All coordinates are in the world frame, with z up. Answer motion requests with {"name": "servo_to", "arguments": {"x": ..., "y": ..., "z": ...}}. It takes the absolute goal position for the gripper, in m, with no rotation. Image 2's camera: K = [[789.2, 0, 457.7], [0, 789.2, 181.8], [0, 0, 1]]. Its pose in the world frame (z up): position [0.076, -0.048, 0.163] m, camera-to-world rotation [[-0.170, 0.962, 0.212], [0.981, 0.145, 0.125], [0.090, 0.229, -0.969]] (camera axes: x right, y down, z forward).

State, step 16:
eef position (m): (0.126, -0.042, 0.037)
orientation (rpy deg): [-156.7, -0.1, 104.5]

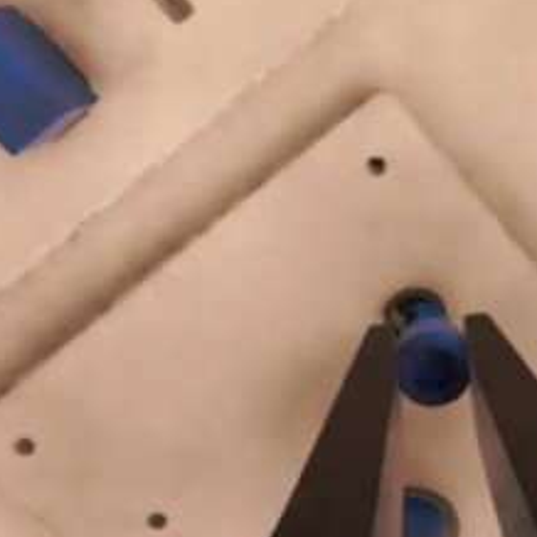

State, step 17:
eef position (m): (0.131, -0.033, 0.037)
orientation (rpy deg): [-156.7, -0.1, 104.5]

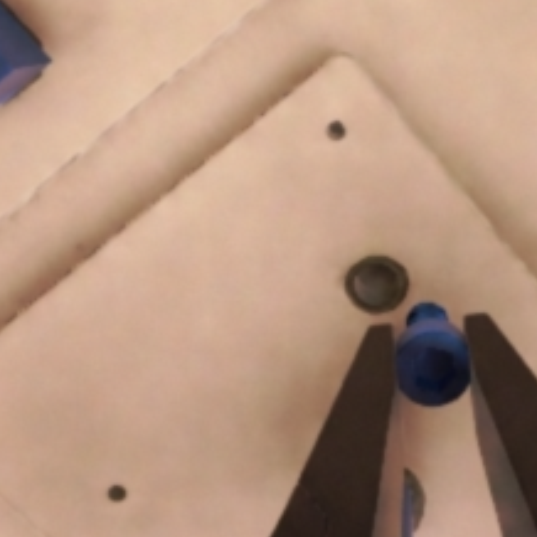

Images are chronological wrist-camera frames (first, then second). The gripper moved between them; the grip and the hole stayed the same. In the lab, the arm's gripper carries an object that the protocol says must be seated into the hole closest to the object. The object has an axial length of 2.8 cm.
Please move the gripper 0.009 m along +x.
{"name": "servo_to", "arguments": {"x": 0.140, "y": -0.033, "z": 0.037}}
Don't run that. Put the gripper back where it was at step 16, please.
{"name": "servo_to", "arguments": {"x": 0.126, "y": -0.042, "z": 0.037}}
